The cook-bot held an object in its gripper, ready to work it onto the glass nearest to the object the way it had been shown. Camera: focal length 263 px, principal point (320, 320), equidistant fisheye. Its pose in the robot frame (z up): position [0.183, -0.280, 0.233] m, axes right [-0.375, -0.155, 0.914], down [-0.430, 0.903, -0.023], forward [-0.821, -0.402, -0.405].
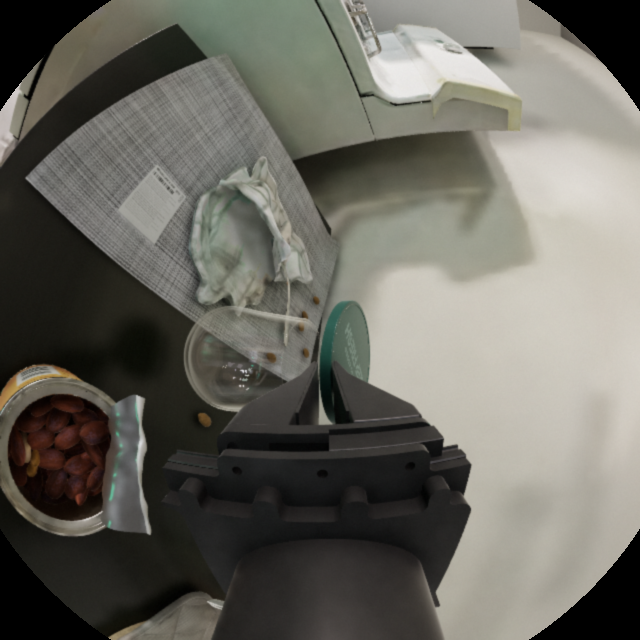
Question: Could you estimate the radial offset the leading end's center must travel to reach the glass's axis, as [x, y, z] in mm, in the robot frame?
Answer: [-0.9, 2.4, 0.0]

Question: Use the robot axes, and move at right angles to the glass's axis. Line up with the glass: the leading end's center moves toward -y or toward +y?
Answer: +y

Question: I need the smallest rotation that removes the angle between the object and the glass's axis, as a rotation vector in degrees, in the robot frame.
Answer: [1, -1, 0]

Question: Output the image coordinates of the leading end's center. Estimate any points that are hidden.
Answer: (345, 363)

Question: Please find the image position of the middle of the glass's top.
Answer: (305, 365)

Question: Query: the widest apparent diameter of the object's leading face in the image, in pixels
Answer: 125 px

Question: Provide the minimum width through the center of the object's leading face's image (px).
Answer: 43 px

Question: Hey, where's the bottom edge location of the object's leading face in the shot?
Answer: (341, 424)

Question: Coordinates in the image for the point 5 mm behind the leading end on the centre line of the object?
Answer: (352, 363)

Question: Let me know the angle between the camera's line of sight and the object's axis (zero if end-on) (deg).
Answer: 71 degrees

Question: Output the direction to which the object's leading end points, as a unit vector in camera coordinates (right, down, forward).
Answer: [-0.91, 0.01, 0.42]

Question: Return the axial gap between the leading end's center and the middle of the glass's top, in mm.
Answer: 31.4 mm

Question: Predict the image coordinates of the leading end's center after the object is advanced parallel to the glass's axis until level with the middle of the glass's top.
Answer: (305, 361)

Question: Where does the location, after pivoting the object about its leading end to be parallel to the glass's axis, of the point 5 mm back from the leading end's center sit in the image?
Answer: (352, 363)
